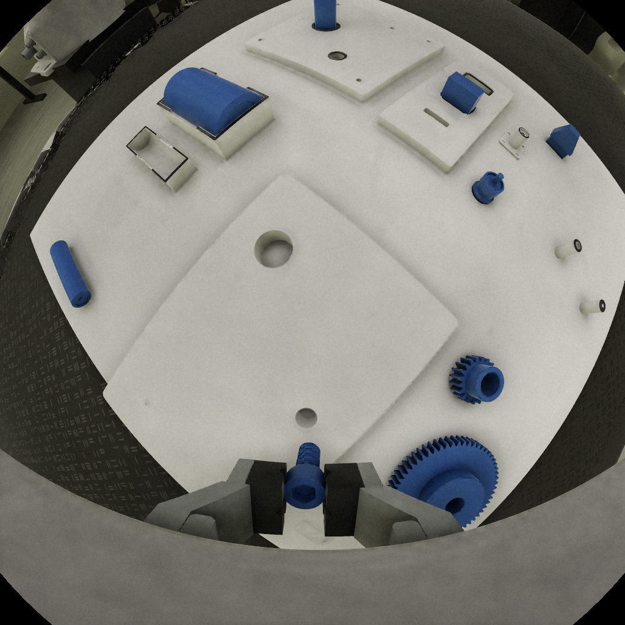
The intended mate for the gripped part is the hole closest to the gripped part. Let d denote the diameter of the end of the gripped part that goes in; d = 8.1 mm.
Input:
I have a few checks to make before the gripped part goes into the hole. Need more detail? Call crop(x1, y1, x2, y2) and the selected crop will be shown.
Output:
crop(230, 370, 380, 520)
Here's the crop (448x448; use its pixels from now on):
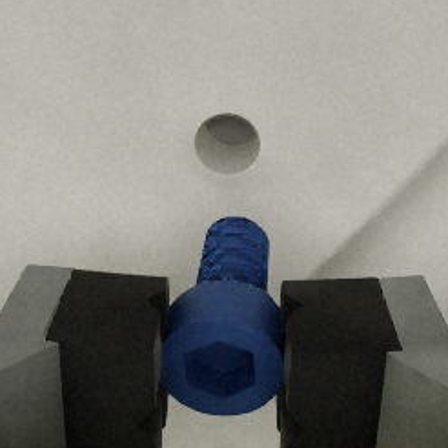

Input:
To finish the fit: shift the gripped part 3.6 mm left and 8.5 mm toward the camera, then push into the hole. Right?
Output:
Not yet. Tilt the gripped part's tail end 3° toward the camera, pivoting on its leading end. Then make that move, and push it straight in.

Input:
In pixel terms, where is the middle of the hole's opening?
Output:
(227, 144)

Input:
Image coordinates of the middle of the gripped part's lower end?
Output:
(237, 242)

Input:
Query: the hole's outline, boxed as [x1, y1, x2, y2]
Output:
[195, 114, 259, 174]

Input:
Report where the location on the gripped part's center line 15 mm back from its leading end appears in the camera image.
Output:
(229, 303)

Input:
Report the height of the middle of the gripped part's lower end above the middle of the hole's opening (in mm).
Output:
14.1 mm

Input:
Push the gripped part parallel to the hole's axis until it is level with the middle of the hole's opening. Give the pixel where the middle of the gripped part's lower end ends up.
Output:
(242, 202)
